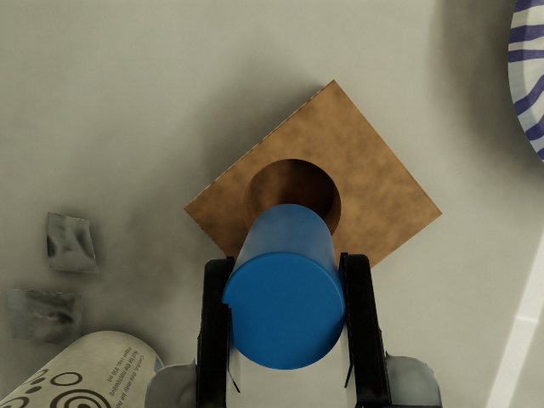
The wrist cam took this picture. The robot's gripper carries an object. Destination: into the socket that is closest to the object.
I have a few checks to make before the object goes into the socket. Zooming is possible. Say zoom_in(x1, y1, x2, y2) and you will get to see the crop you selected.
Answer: zoom_in(200, 100, 460, 360)
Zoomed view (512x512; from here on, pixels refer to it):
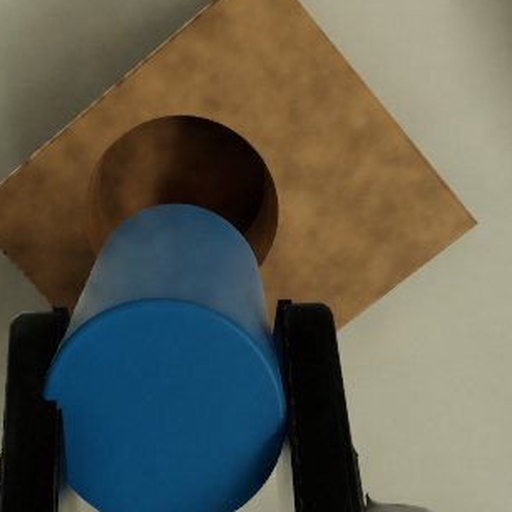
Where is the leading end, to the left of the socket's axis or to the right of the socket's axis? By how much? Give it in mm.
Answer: Left, 0.5 mm
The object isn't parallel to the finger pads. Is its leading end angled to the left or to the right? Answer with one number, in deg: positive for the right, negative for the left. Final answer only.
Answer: +2
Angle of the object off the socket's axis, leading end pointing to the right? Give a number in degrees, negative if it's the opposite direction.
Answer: 0
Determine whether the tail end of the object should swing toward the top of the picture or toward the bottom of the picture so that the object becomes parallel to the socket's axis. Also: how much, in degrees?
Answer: Down, 1 degree
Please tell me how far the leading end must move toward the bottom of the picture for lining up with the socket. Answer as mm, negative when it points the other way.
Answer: -11.6
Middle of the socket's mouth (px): (180, 212)
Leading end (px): (176, 284)
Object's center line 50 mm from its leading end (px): (172, 384)
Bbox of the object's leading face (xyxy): [93, 202, 260, 364]
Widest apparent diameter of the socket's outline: 195 px
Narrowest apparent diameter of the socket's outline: 189 px
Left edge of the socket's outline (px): (83, 211)
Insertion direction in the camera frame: [0.05, -0.19, 0.98]
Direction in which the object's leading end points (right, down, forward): [0.05, -0.18, 0.98]
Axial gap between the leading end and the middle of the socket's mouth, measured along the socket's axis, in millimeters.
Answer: Unclear from nearly end-on: roughly 1 to 20 mm. A side view would help.
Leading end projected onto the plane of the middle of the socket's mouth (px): (177, 272)
